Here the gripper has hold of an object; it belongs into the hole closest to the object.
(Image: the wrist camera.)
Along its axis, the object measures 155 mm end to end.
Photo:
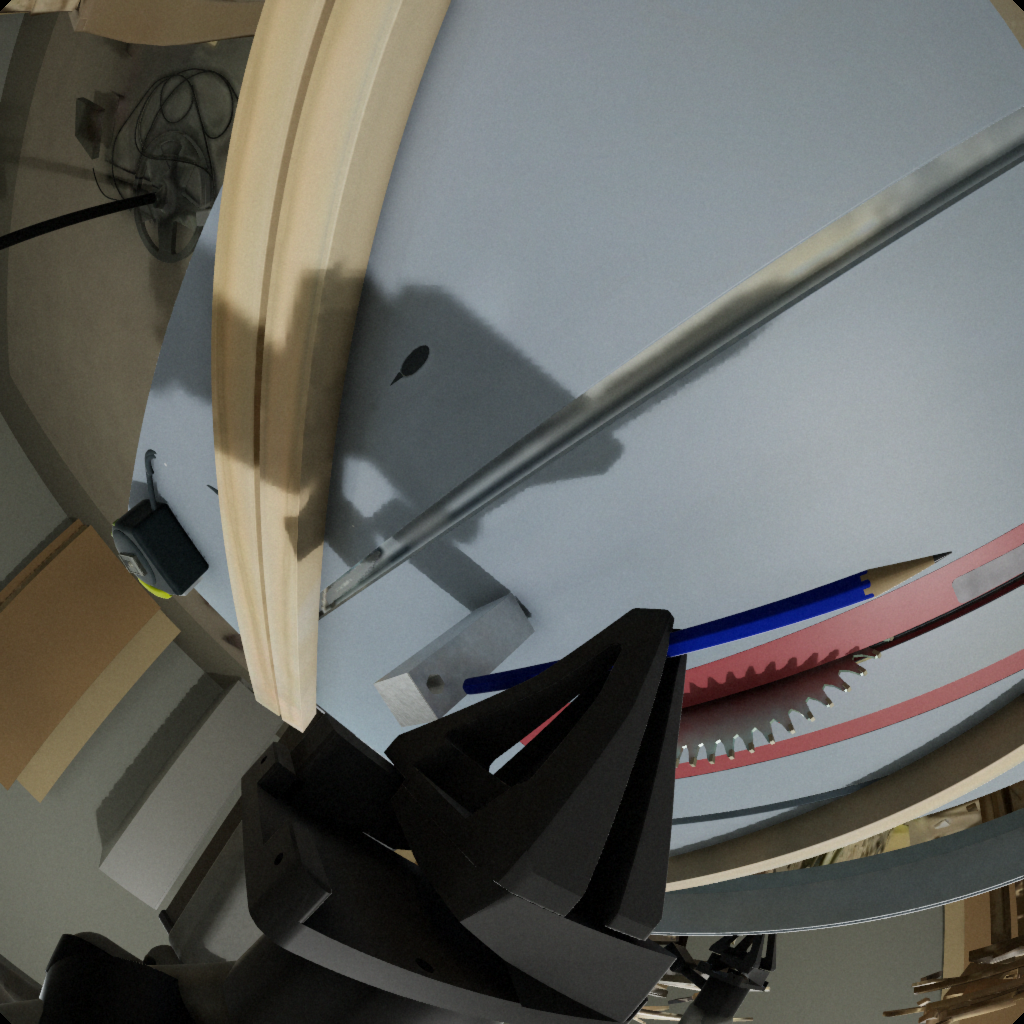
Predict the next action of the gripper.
Tilt the object's rear end 4 degrees toward the top of the picture, pivoting on its leading end. Shift the object 4.1 mm toward the top of the picture and 8.1 mm to the near side. Then slide it straight in.
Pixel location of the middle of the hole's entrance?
(435, 684)
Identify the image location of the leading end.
(467, 687)
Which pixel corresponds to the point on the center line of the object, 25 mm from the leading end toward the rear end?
(514, 679)
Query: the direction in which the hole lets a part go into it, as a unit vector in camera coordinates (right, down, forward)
[-0.68, 0.42, 0.60]
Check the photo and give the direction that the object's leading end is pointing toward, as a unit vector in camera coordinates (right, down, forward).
[-0.68, 0.36, 0.64]
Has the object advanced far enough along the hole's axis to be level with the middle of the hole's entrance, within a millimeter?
No
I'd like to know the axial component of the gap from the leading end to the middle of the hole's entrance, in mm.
7.1
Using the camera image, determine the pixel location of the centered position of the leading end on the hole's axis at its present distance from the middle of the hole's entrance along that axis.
(447, 680)
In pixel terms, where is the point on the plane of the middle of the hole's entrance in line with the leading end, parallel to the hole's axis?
(455, 690)
